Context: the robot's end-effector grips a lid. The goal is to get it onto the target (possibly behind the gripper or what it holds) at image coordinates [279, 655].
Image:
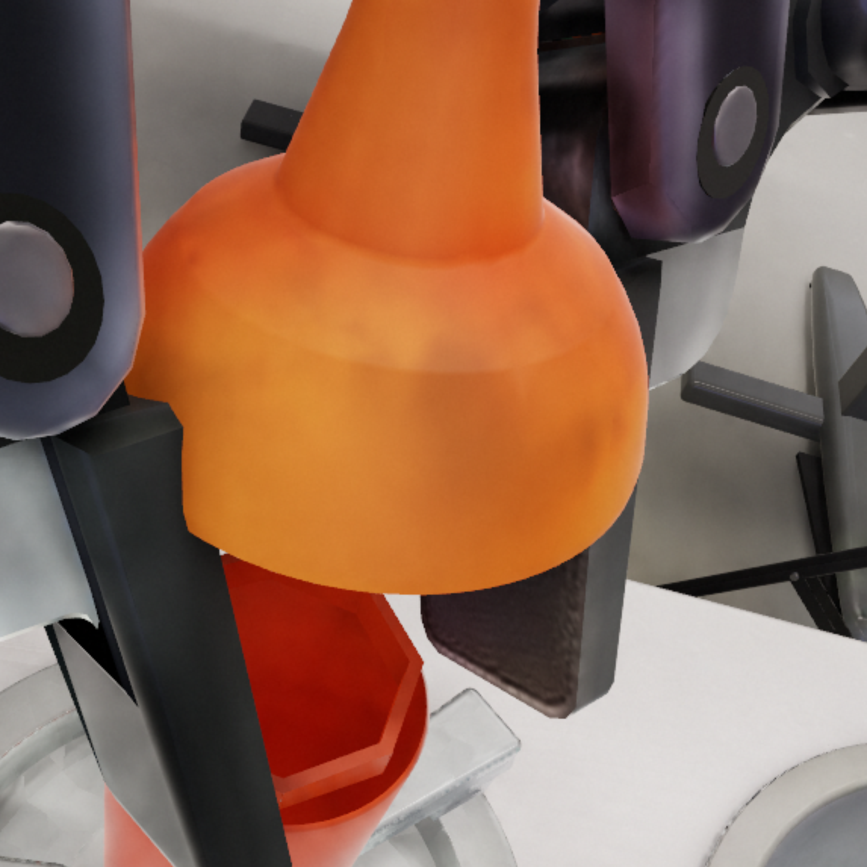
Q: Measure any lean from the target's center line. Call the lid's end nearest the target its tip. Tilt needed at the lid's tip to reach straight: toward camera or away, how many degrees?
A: Away, 4°
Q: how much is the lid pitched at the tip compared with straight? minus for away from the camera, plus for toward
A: +4°
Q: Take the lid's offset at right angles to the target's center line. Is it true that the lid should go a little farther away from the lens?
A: Yes
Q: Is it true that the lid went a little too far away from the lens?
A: No
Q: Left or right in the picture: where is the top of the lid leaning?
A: Left
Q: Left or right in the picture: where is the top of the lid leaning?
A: Left
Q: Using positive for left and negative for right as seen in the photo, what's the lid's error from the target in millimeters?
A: -3.0 mm
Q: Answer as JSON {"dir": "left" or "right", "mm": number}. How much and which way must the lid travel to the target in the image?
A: {"dir": "left", "mm": 3.0}
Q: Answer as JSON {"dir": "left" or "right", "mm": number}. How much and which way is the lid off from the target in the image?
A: {"dir": "right", "mm": 3.0}
